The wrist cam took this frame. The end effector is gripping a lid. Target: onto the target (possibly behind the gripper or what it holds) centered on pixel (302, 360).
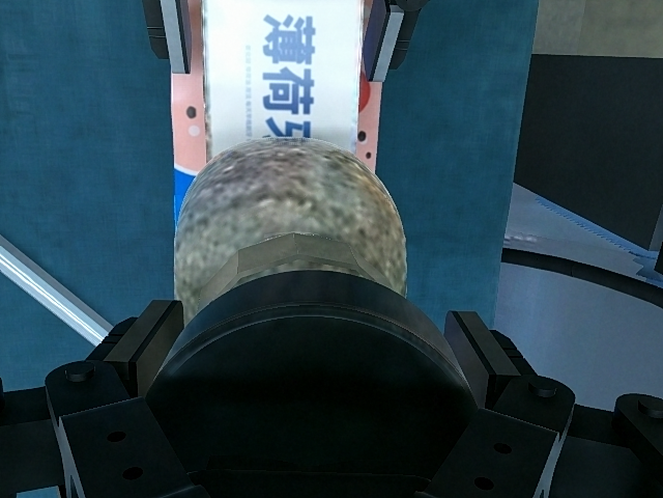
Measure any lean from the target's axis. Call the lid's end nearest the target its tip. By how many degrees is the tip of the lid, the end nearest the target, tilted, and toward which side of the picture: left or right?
7° to the right
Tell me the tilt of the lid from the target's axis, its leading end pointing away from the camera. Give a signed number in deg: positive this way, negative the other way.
4
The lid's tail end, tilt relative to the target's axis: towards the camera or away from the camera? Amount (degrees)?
towards, 4°
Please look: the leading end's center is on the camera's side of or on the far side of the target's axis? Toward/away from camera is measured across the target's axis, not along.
camera's side
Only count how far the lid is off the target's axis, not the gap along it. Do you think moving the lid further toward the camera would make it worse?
Yes
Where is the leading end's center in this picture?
[312, 410]
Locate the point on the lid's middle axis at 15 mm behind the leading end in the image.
[310, 454]
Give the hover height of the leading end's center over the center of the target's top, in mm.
25.3 mm
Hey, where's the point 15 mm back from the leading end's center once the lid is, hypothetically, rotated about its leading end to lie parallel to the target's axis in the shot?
[321, 457]
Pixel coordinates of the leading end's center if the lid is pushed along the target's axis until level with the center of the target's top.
[301, 352]
